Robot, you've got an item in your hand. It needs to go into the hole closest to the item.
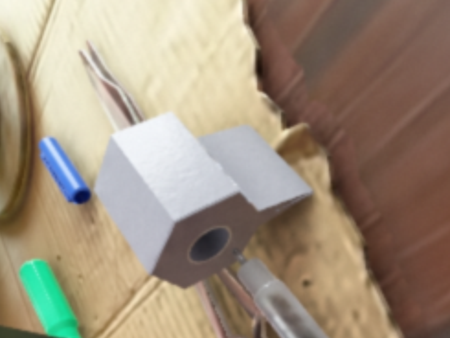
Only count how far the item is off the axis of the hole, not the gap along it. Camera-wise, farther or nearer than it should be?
Farther

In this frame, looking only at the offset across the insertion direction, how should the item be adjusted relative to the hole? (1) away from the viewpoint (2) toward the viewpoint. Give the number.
2

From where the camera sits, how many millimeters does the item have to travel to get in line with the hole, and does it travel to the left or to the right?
4.6 mm, to the left
